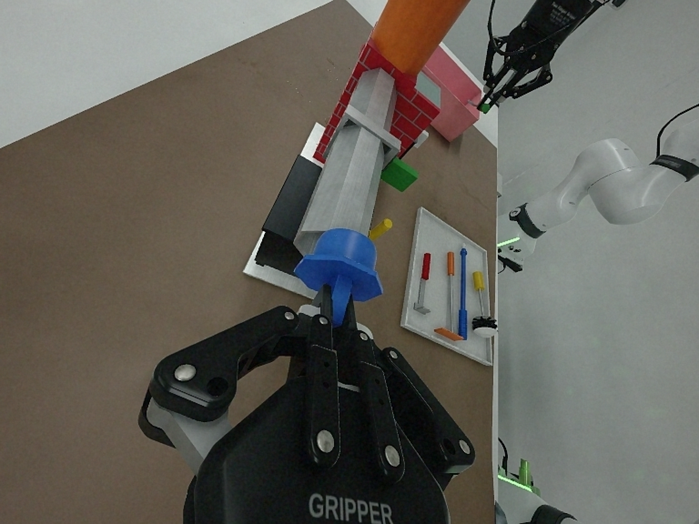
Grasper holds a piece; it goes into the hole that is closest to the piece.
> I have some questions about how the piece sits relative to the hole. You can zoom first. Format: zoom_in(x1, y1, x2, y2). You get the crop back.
zoom_in(270, 180, 450, 360)
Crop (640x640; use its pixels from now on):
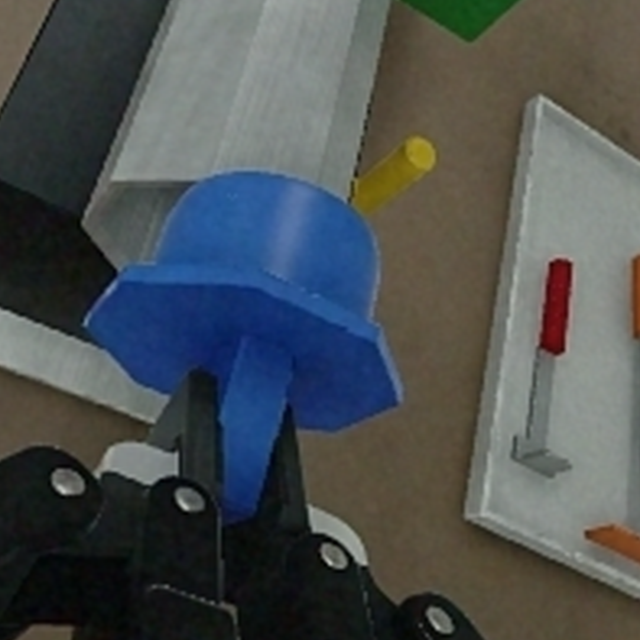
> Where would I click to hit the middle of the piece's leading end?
(276, 236)
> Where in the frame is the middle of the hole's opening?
(205, 255)
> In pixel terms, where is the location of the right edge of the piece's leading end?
(374, 265)
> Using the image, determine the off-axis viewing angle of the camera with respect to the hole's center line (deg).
60.1°
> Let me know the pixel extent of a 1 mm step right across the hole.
4.1
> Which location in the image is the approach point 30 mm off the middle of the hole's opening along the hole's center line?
(172, 364)
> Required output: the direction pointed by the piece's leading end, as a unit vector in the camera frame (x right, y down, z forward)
[0.22, -0.84, 0.50]
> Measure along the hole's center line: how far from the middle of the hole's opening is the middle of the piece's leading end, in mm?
1.2 mm
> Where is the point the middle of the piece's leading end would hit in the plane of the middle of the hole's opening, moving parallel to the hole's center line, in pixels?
(277, 232)
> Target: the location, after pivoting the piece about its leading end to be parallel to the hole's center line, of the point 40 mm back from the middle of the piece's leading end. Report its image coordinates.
(235, 398)
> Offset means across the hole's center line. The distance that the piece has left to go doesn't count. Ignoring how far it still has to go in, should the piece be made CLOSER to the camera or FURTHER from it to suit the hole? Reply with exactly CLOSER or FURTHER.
FURTHER
